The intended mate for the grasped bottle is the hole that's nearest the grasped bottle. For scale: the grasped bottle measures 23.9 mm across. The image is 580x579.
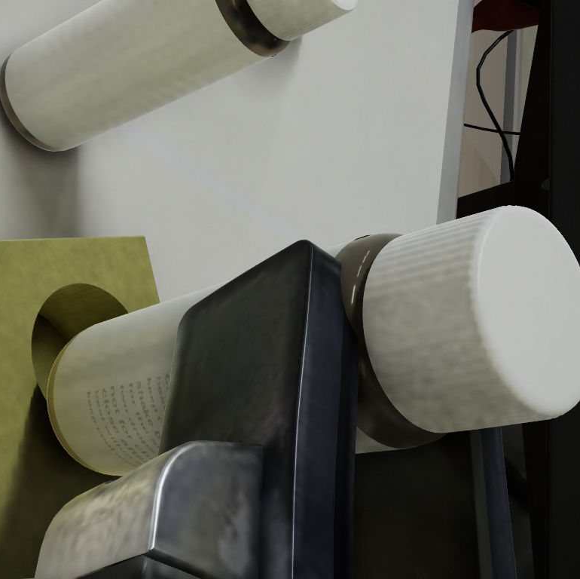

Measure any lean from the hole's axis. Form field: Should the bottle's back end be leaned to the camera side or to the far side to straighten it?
The back end should be leaned 13.3° to the far side.

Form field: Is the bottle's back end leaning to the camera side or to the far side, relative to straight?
The back end leans 13.3° to the camera side.

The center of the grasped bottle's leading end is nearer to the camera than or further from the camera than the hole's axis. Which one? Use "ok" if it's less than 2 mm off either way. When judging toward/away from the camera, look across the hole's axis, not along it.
nearer

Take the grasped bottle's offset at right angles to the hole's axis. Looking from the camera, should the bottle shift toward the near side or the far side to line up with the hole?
Far side

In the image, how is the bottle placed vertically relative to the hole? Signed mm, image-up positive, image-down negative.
-7.1 mm

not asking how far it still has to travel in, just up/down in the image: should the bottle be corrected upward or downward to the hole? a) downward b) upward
b
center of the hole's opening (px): [92, 357]
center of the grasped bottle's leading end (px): [111, 399]
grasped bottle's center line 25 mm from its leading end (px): [207, 378]
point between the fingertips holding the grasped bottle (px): [341, 342]
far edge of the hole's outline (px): [143, 346]
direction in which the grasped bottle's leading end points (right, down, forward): [-0.68, 0.20, 0.71]
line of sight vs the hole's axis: 44.9°
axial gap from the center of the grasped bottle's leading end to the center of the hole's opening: 4.6 mm
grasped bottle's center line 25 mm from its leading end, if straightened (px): [235, 369]
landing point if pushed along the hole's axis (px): [90, 404]
